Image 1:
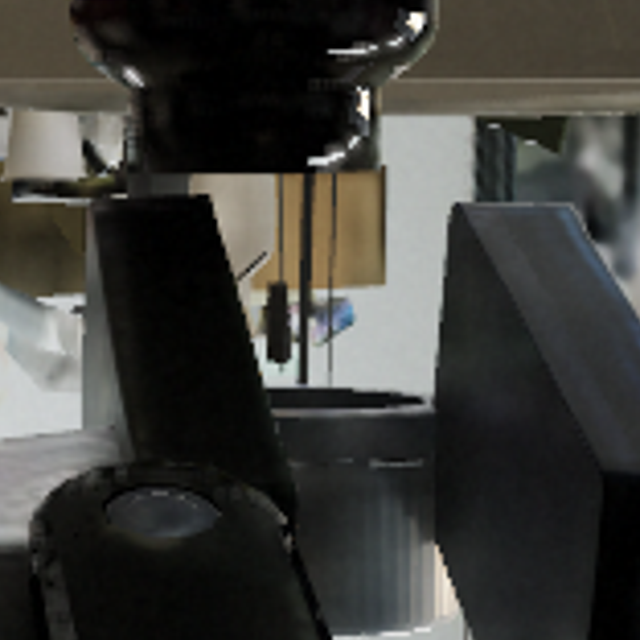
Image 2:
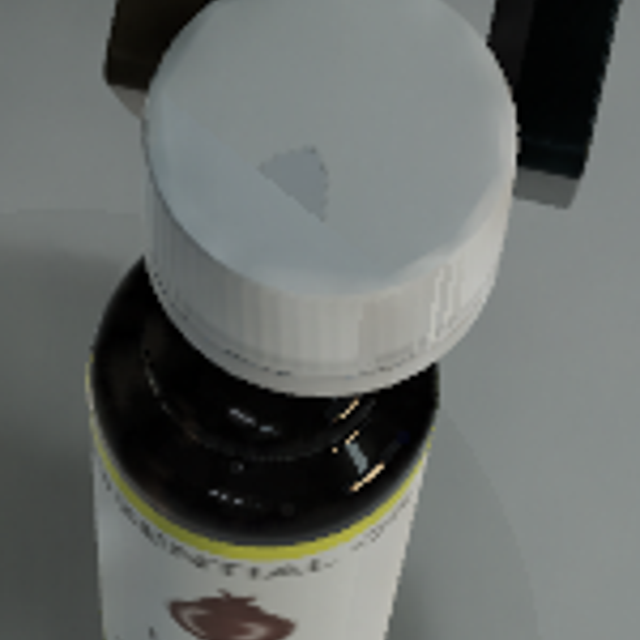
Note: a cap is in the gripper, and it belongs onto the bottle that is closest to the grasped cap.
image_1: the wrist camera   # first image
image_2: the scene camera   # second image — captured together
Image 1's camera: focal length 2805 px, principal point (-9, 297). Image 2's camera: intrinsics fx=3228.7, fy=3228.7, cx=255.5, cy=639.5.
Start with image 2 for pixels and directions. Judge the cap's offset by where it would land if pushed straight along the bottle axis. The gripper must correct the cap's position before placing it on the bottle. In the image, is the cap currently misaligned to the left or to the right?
To the right
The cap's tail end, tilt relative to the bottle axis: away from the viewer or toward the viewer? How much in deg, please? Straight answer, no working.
1° away
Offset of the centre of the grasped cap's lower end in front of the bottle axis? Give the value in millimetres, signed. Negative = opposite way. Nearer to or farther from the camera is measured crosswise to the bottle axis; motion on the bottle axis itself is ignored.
0
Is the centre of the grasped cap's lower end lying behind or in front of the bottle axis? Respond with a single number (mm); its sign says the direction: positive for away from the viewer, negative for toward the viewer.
0
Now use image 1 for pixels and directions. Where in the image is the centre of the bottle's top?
(254, 170)
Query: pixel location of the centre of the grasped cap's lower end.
(297, 398)
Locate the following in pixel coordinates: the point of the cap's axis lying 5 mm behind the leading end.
(297, 476)
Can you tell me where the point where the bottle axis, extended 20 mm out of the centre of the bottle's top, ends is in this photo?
(255, 482)
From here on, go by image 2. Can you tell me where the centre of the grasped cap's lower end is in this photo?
(321, 231)
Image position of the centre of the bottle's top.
(269, 318)
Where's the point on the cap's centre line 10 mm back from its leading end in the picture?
(328, 156)
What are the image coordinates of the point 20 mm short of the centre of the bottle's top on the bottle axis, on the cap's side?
(279, 188)
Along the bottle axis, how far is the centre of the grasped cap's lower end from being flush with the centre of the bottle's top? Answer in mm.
15 mm
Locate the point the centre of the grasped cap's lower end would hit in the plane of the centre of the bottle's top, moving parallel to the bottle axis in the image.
(311, 323)
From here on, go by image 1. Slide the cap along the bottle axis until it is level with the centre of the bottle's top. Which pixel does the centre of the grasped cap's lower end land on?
(297, 170)
